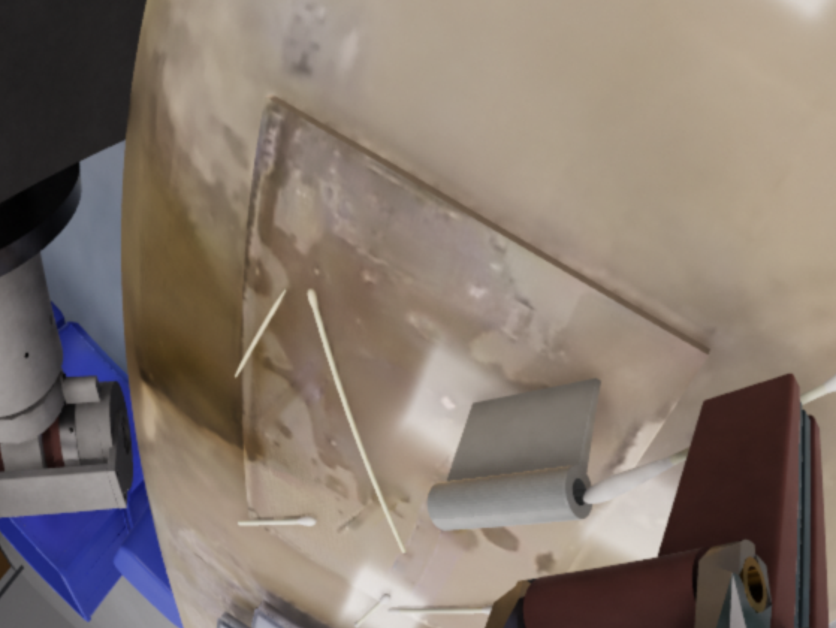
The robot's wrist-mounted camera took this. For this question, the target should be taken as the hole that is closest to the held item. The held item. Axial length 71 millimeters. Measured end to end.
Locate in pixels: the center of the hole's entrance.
(579, 492)
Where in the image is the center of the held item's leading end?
(583, 499)
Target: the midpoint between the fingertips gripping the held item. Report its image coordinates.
(760, 424)
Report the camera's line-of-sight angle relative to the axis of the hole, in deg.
60.3
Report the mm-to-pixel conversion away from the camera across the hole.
2.2
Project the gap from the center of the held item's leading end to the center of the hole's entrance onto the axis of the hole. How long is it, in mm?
0.3 mm
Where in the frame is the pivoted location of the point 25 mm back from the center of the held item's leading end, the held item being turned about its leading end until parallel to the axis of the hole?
(686, 486)
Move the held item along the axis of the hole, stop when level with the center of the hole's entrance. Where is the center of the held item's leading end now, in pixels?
(582, 499)
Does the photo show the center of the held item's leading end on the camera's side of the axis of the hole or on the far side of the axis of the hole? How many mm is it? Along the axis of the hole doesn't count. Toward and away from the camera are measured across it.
0.8 mm to the far side
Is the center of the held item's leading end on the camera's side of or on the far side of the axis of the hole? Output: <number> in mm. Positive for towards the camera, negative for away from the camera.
-0.8
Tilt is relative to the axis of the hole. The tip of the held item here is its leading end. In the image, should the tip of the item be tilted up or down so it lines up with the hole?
up
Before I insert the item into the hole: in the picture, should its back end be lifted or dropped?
Dropped
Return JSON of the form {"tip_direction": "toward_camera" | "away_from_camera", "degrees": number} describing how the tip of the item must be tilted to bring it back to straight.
{"tip_direction": "away_from_camera", "degrees": 7.3}
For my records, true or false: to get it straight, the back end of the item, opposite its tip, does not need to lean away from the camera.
True
